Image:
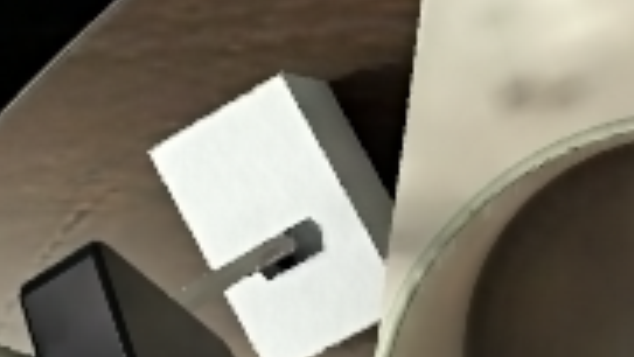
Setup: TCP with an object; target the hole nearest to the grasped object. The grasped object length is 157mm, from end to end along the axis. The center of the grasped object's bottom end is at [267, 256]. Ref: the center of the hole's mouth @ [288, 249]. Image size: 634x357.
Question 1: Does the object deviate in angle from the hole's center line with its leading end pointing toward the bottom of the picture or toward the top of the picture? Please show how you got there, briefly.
Leading end at [267, 256]
50 mm back along its center line: [195, 300]
If it were straight, that would be at [178, 279]
The difference has a component of 20.9 px toward the bottom of the picture
At about 8.29 px/mm, that's 20.9 / 8.29 = 2.5 mm
Its rear end leans asin(2.5 / 50) = 3° that way, so its leading end points toward the top of the picture
So: Up
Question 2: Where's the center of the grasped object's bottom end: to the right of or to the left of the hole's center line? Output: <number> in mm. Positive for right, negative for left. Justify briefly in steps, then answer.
Leading end at [267, 256], hole at [288, 249]
Gap along the axis ≈ 28.4 mm
Pushed straight in, it lands at [304, 246]
Its miss has a component of 16.6 px right
Scale that way ≈ 6.08 px/mm
Offset = 16.6 / 6.08 = 2.7 mm
So: +2.7
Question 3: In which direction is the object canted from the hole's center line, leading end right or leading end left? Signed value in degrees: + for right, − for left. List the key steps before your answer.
Leading end at [267, 256]
50 mm back along its center line: [195, 300]
If it were straight, that would be at [178, 279]
The difference has a component of 15.9 px right
At about 8.05 px/mm, that's 15.9 / 8.05 = 2.0 mm
Its rear end leans asin(2.0 / 50) = 2° that way, so its leading end points left
So: -2
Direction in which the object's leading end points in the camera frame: [0.20, -0.11, 0.97]
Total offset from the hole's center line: 2.8 mm
